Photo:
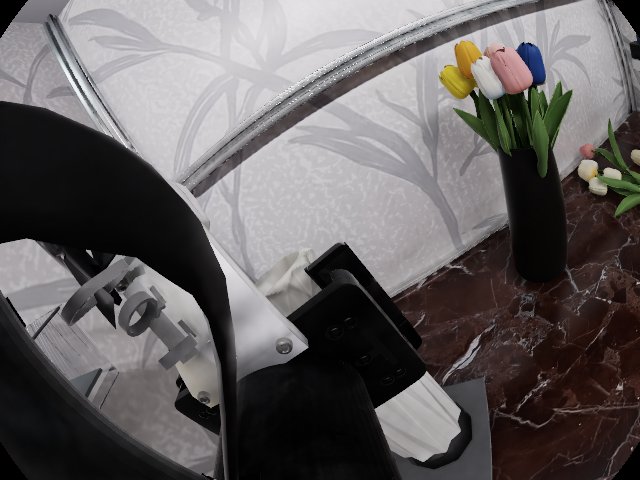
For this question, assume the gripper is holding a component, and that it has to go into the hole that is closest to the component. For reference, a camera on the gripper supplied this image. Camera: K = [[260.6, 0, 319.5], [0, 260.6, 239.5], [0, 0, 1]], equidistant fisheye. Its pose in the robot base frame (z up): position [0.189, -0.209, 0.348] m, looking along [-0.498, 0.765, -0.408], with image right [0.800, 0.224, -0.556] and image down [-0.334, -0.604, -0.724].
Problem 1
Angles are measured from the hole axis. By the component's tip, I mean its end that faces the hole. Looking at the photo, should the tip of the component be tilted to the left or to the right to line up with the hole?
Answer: To the left.
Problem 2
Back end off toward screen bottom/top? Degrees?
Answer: Toward screen top, 12°
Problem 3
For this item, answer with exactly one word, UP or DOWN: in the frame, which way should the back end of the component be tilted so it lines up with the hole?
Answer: DOWN
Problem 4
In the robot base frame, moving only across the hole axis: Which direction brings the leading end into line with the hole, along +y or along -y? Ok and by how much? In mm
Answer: 3 mm -y
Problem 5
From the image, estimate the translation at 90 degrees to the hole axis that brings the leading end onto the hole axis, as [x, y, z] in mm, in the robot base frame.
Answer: [4.5, -3.4, 0.0]
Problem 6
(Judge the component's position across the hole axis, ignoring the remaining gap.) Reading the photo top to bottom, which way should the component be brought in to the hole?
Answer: Toward the bottom
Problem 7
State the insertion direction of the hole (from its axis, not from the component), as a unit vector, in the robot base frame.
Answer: [0.00, 0.00, -1.00]
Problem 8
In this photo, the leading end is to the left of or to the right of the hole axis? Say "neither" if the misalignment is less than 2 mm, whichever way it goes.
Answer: left
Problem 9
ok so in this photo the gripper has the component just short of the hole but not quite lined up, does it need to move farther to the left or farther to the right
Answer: farther to the right
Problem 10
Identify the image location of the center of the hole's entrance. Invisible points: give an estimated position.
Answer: [435, 433]
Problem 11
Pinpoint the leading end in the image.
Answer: [427, 428]
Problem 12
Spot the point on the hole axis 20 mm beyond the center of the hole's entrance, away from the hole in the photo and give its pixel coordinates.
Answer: [431, 430]
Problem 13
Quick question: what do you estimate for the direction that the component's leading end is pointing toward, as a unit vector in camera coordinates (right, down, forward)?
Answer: [0.64, 0.74, 0.18]
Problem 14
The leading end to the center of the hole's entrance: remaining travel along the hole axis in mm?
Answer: Hard to tell from this far: probably 0 to 30 mm. A closer look would help.
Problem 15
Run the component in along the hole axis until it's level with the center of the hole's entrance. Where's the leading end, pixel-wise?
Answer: [431, 431]
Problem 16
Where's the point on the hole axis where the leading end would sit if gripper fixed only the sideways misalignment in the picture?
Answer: [431, 430]
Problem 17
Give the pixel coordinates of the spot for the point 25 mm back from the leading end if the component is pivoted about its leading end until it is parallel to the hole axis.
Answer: [421, 424]
